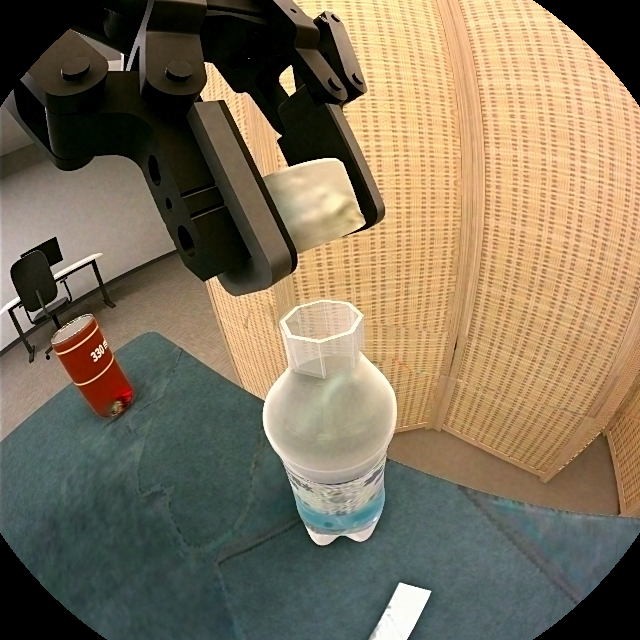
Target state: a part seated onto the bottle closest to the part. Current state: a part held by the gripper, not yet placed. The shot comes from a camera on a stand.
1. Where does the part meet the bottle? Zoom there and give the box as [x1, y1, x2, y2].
[140, 130, 440, 430]
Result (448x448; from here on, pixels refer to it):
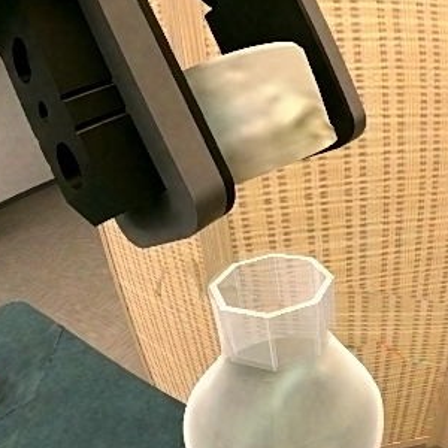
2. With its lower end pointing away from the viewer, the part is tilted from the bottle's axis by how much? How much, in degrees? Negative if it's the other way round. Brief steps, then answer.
If it were straight, the part would be seen about 77° from end-on
It's seen about 84° from end-on
Its back end leans 84 - 77 = 7° away from the viewer, so its lower end points toward the viewer
Answer: -7
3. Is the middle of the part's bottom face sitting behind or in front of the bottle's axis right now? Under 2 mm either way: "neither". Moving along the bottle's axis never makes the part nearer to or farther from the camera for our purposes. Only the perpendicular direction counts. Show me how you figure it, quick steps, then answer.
Lower end at (247, 166), bottle at (270, 281)
Gap along the axis ≈ 25.7 mm
Pushed straight on, it lands at (265, 294)
Its miss has a component of 12.8 px toward the viewer
Scale that way ≈ 2.52 px/mm
Offset = 12.8 / 2.52 = 5.1 mm
Answer: in front
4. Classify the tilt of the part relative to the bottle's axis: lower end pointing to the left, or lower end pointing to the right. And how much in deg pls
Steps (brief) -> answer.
Lower end at (247, 166)
10 mm back along its center line: (226, 112)
If it were straight, that would be at (239, 108)
The difference has a component of 13.2 px to the left
At about 6.09 px/mm, that's 13.2 / 6.09 = 2.2 mm
Its back end leans asin(2.2 / 10) = 13° that way, so its lower end points to the right
Answer: right, 13°
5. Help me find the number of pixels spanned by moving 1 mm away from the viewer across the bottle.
2.4
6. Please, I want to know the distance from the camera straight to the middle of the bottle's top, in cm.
8.2 cm
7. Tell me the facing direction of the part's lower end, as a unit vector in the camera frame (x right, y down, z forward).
[0.33, 0.86, 0.40]
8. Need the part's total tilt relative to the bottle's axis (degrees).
14°
